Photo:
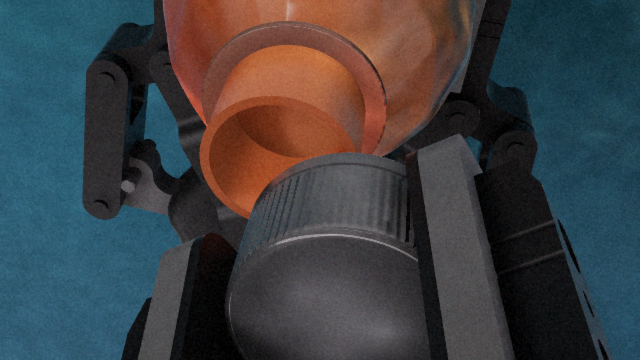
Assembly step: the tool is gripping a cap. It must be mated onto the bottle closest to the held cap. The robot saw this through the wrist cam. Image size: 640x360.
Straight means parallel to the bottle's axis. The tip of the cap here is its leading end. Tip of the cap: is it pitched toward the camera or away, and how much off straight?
Away, 5°

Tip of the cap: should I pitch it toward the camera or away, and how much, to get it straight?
Toward, 5°

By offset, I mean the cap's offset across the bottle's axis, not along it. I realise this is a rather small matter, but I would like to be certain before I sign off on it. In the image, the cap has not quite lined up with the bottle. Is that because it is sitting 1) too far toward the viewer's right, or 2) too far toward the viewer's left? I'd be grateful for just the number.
1
